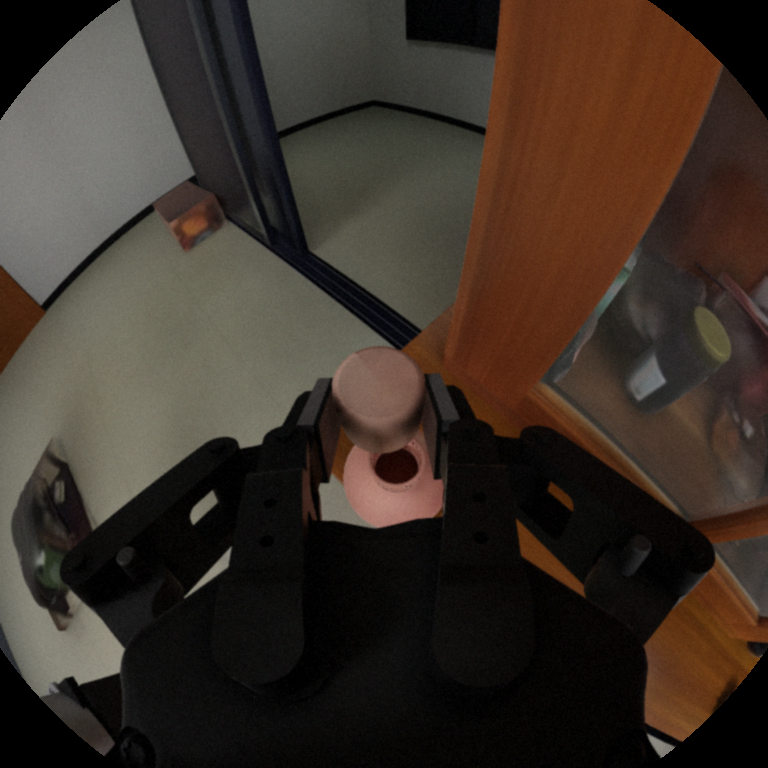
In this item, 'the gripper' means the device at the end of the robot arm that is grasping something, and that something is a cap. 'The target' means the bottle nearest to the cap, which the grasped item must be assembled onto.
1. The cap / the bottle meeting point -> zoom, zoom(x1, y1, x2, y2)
zoom(280, 360, 480, 560)
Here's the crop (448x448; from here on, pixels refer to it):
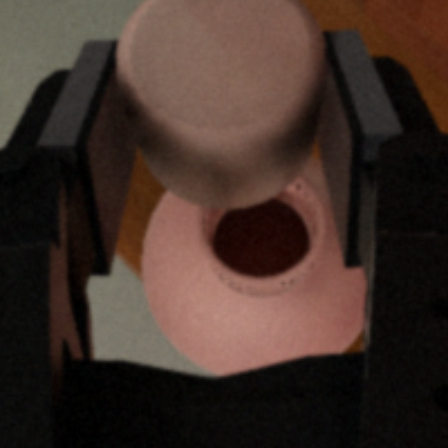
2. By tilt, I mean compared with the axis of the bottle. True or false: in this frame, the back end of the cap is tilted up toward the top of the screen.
True
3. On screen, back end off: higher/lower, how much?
Higher, 5°
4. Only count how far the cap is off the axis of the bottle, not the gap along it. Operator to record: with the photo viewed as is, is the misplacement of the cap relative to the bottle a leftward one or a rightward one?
Leftward
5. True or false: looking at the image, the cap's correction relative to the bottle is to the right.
True
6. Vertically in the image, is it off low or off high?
High
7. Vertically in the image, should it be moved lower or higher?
Lower
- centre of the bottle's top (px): (260, 222)
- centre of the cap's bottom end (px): (226, 123)
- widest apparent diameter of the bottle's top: 130 px
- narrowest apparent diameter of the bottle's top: 125 px
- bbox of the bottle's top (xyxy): [196, 160, 325, 285]
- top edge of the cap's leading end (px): (227, 46)
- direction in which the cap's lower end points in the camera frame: [0.03, 0.51, 0.86]
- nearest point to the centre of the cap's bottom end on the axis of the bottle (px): (259, 179)
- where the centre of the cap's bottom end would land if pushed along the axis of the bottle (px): (234, 177)
